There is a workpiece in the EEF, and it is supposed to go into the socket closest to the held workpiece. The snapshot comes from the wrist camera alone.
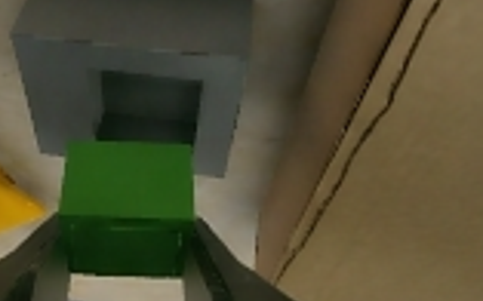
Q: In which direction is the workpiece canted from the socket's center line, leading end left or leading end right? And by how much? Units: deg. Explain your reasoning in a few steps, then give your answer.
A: Leading end at [128, 177]
20 mm back along its center line: [126, 241]
If it were straight, that would be at [114, 240]
The difference has a component of 11.6 px right
At about 3.93 px/mm, that's 11.6 / 3.93 = 3.0 mm
Its back end leans asin(3.0 / 20) = 9° that way, so its leading end points left
Answer: 9° left
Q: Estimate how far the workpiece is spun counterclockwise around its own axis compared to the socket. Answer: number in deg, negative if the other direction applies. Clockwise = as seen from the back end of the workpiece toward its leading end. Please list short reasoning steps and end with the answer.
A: Across its leading end, its midline runs from [71, 175] to [185, 179]
Matched to the socket, that would run from [72, 176] to [185, 178]
So it's rolled about 2° clockwise
Answer: -2
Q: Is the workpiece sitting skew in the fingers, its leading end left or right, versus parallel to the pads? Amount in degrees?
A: 0°
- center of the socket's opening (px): [143, 114]
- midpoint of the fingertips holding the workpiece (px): [126, 211]
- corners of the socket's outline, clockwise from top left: [86, 67], [202, 81], [193, 154], [94, 141]
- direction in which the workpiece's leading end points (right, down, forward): [0.04, -0.78, 0.62]
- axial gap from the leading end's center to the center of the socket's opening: 26.6 mm
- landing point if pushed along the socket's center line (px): [144, 108]
